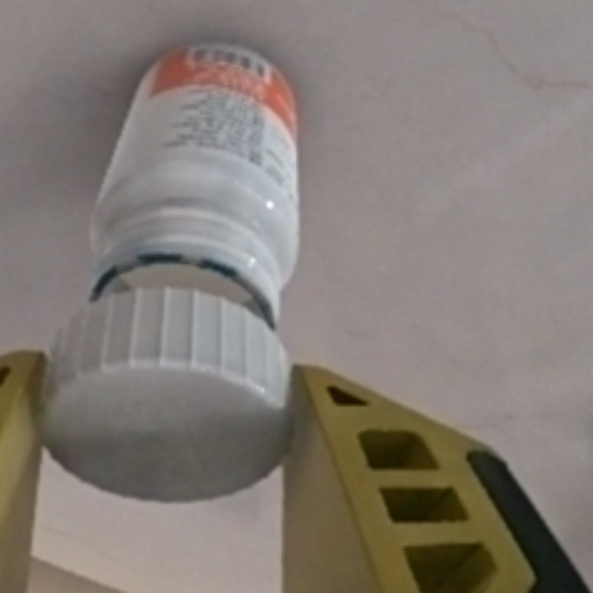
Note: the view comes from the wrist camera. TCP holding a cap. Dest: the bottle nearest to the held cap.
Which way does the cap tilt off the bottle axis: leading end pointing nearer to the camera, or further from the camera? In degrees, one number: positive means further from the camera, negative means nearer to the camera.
4
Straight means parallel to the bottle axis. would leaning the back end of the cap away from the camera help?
yes
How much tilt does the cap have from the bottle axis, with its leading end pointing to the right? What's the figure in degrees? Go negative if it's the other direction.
-5
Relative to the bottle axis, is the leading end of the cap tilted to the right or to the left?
left
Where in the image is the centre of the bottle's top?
(180, 324)
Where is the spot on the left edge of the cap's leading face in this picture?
(49, 359)
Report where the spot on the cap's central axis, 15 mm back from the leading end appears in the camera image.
(163, 444)
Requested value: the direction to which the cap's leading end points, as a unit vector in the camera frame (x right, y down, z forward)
[0.03, -0.66, 0.75]
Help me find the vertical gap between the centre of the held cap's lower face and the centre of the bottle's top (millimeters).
11.7 mm
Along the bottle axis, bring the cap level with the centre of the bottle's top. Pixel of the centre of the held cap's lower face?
(176, 322)
